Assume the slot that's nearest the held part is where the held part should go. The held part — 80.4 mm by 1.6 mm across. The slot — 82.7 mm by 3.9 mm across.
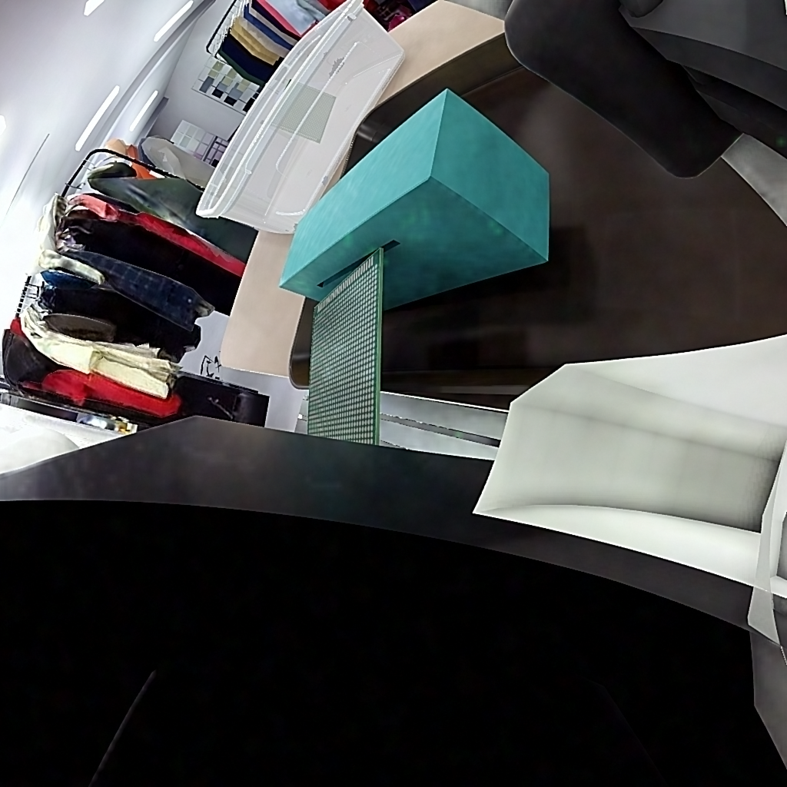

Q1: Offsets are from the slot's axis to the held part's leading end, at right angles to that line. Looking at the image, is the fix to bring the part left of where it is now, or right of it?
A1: The fix is to bring it right.

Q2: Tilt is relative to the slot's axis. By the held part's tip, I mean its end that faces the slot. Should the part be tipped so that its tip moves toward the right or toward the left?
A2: Its tip should move toward the right.

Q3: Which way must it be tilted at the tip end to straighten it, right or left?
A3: right

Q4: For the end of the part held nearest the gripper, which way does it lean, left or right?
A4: right

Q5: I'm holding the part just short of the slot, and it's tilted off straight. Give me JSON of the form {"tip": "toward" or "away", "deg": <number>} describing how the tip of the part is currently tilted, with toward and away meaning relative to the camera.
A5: {"tip": "away", "deg": 4}

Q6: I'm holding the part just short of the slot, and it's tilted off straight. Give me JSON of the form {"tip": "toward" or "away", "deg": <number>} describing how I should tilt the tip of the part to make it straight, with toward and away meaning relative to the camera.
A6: {"tip": "toward", "deg": 4}

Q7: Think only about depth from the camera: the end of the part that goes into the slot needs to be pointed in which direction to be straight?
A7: Toward the camera

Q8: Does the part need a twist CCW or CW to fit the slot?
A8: It needs a 4° twist CW.

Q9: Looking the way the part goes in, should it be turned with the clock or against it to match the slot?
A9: With it
